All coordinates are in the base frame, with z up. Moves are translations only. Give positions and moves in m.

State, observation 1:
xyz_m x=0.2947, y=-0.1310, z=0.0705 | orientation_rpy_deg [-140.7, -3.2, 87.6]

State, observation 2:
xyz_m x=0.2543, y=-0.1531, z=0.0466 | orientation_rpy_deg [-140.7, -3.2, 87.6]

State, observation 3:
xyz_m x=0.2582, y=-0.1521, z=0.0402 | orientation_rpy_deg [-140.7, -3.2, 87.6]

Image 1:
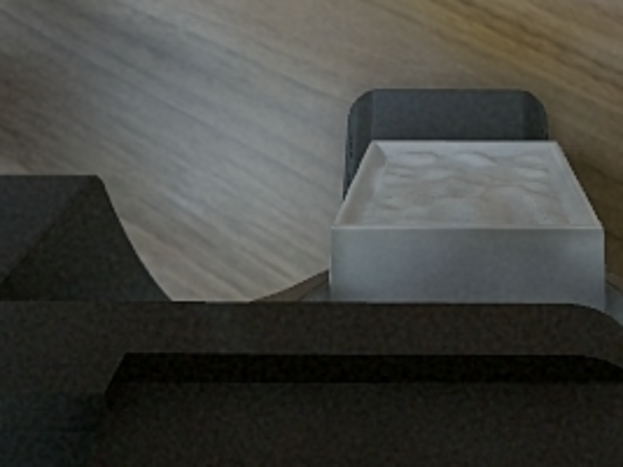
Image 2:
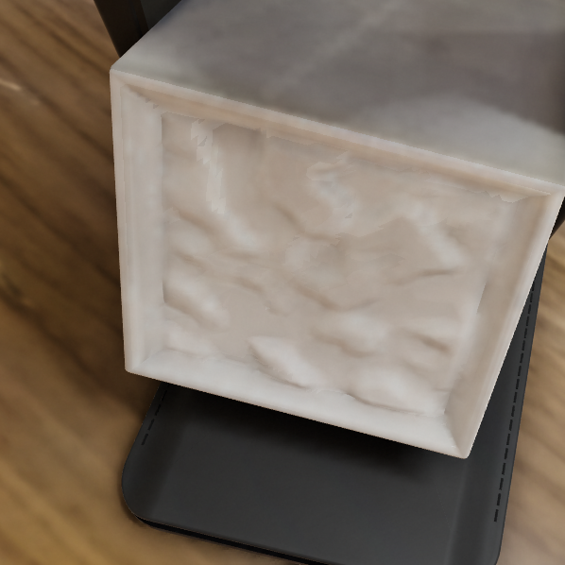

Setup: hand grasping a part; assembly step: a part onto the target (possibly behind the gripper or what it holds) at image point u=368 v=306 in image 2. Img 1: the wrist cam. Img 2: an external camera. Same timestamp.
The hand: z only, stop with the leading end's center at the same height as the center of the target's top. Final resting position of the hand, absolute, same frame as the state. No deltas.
x=0.2582, y=-0.1521, z=0.0305
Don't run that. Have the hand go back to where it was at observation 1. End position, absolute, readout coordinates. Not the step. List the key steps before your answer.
Now at x=0.2582, y=-0.1521, z=0.0402
Move by x=0.0365, y=0.0211, z=0.0303
x: 0.2582 + 0.0365 = 0.2947
y: -0.1521 + 0.0211 = -0.1310
z: 0.0402 + 0.0303 = 0.0705
Answer: x=0.2947, y=-0.1310, z=0.0705
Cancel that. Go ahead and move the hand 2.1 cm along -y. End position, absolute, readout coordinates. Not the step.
x=0.2582, y=-0.1731, z=0.0402
